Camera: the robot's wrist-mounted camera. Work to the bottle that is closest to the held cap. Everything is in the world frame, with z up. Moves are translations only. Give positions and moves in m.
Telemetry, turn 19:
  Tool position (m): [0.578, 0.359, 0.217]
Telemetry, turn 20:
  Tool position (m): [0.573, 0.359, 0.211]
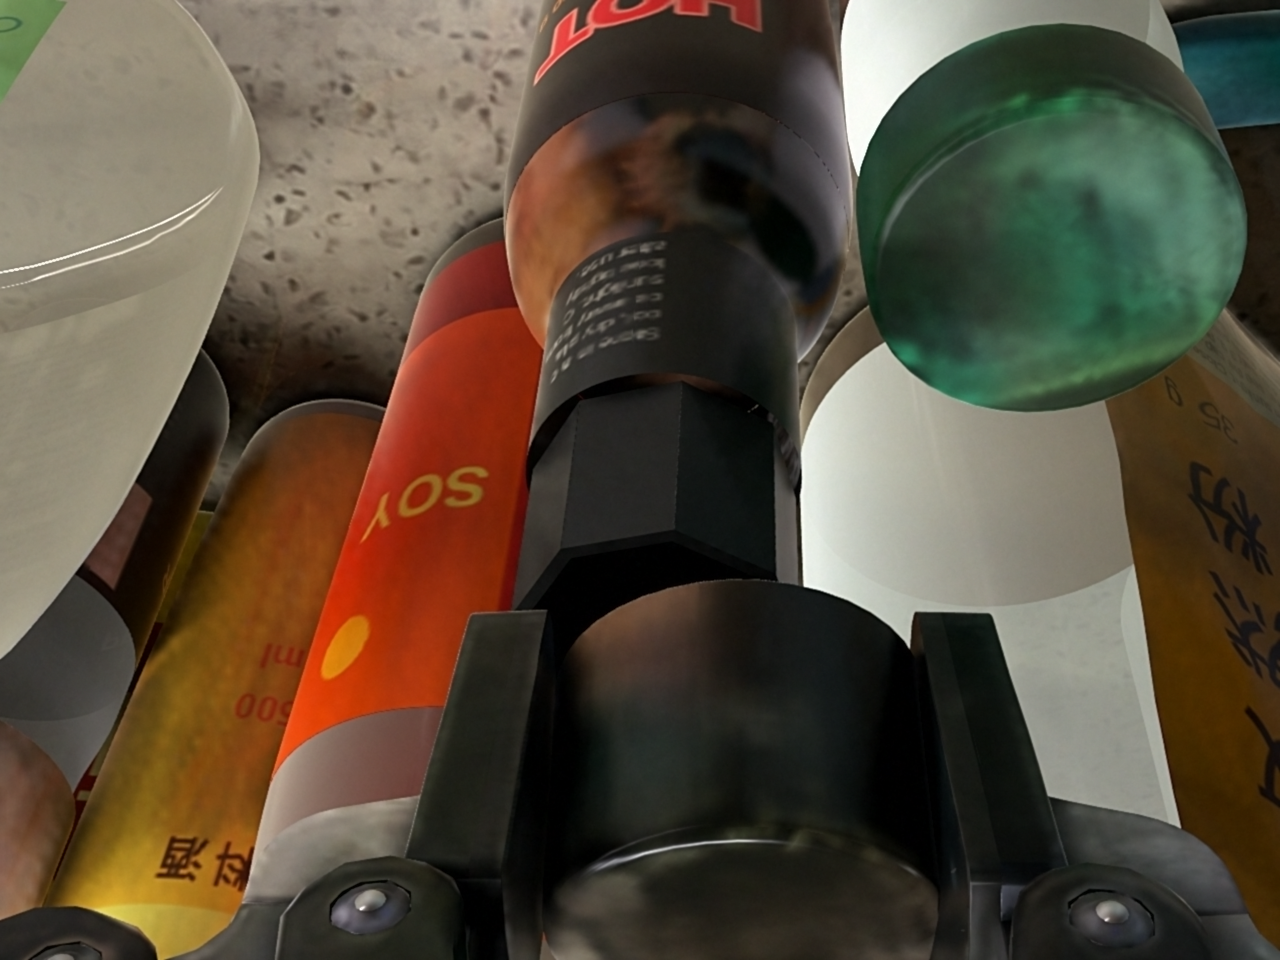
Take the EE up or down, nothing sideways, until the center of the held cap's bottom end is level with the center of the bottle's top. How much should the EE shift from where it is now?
[0.000, 0.000, -0.008]
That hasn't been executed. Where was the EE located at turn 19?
[0.578, 0.359, 0.217]
